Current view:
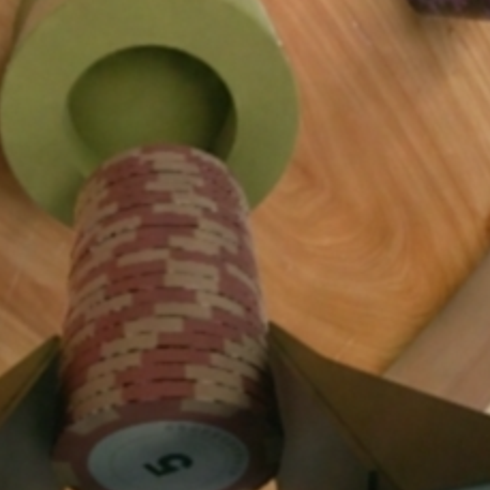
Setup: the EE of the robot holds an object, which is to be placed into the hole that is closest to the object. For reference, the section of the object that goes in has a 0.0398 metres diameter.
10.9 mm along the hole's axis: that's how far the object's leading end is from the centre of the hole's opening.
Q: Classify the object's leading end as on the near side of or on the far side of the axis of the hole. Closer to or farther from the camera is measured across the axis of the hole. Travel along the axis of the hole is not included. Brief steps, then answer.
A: Leading end at x=161, y=213, hole at x=149, y=127
Gap along the axis ≈ 10.9 mm
Pushed straight in, it lands at x=160, y=188
Its miss has a component of 60.9 px to the far side
Scale that way ≈ 3.63 px/mm
Offset = 60.9 / 3.63 = 16.8 mm
So: Far side
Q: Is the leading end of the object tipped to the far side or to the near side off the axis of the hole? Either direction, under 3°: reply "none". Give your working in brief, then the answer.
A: Leading end at x=161, y=213
50 mm back along its center line: x=166, y=389
If it were straight, that would be at x=167, y=374
The difference has a component of 15.3 px to the far side
At about 3.68 px/mm, that's 15.3 / 3.68 = 4.2 mm
Its rear end leans asin(4.2 / 50) = 5° that way, so its leading end points to the near side
So: Near side
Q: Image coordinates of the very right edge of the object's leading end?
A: x=246, y=210
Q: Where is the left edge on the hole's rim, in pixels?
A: x=60, y=130
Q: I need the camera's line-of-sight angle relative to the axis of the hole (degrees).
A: 28°
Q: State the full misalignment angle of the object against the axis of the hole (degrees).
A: 5°
